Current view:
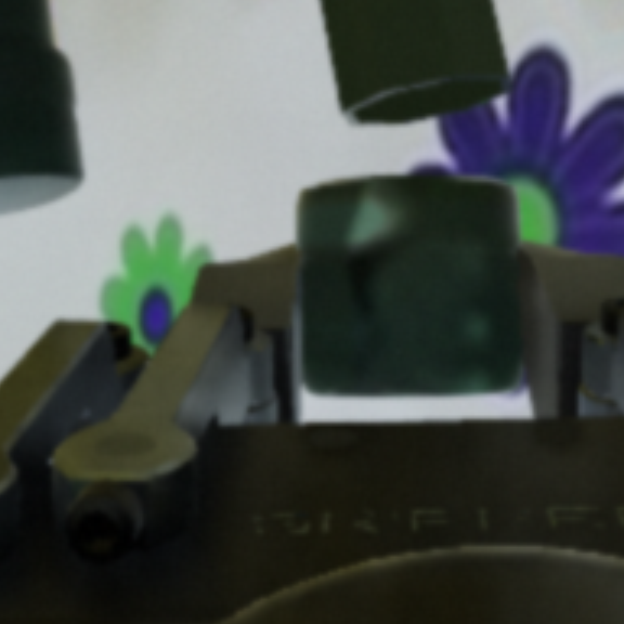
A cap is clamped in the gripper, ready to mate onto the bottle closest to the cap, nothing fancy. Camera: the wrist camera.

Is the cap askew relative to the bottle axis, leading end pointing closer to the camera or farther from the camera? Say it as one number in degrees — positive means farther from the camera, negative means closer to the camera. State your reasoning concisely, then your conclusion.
If it were straight, the cap would be seen about 81° from end-on
It's seen about 85° from end-on
Its back end leans 85 - 81 = 4° farther from the camera, so its leading end points closer to the camera
=> -4
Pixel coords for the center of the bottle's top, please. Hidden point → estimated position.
(428, 101)
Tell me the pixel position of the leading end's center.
(407, 183)
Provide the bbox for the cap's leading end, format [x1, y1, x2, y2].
[298, 172, 515, 192]
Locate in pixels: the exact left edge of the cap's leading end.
(298, 185)
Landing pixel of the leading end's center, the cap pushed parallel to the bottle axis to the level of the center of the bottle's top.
(392, 110)
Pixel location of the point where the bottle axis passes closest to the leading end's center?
(444, 174)
